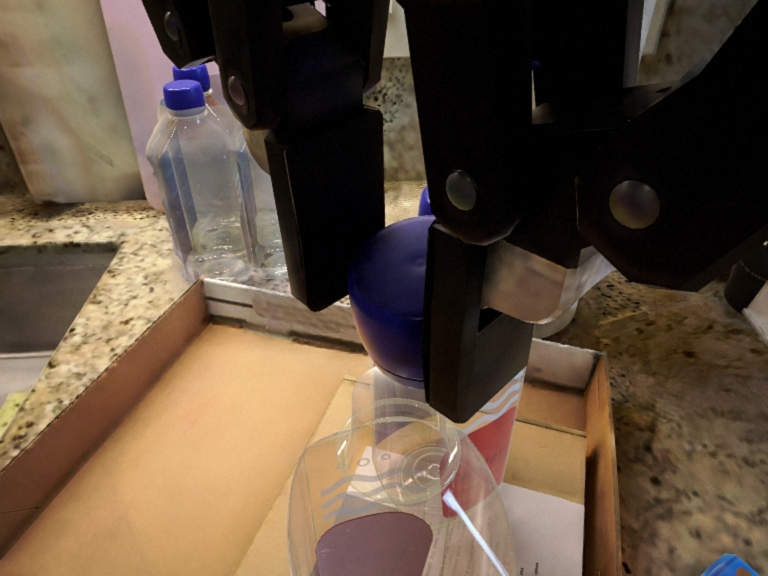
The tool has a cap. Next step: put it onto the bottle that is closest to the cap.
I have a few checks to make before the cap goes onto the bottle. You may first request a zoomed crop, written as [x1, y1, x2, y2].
[300, 200, 590, 490]
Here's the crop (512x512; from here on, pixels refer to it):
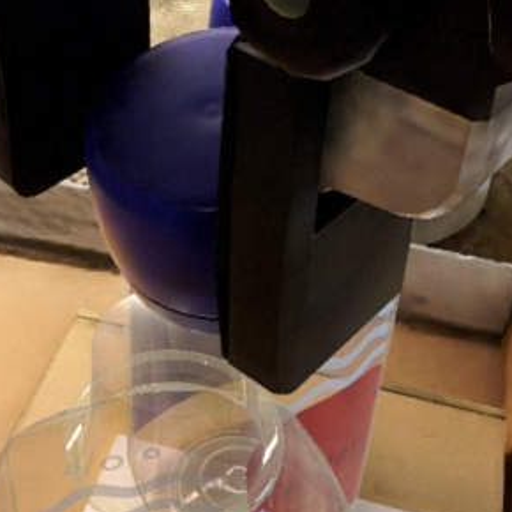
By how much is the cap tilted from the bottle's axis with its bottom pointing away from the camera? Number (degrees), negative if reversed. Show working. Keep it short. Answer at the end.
If it were straight, the cap would be seen about 50° from end-on
It's seen about 37° from end-on
Its rear end leans 50 - 37 = 13° closer to the camera, so its bottom points farther from the camera
Answer: 13
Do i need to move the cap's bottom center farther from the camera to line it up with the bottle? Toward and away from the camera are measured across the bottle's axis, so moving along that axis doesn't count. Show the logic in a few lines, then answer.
Bottom at [238, 233], bottle at [175, 345]
Gap along the axis ≈ 19.5 mm
Pushed straight on, it lands at [230, 344]
Its miss has a component of 4.6 px farther from the camera
Scale that way ≈ 5.55 px/mm
Offset = 4.6 / 5.55 = 0.8 mm
Answer: No
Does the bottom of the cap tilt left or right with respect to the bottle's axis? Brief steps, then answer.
Bottom at [238, 233]
20 mm back along its center line: [215, 121]
If it were straight, that would be at [247, 93]
The difference has a component of 31.7 px left
At about 9.26 px/mm, that's 31.7 / 9.26 = 3.4 mm
Its rear end leans asin(3.4 / 20) = 10° that way, so its bottom points right
Answer: Right
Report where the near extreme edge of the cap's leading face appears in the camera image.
[241, 340]
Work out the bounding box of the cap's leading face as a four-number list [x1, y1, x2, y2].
[119, 142, 362, 340]
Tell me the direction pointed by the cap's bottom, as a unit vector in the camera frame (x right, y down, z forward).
[0.19, 0.66, 0.73]
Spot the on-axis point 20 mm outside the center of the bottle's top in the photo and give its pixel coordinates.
[177, 231]
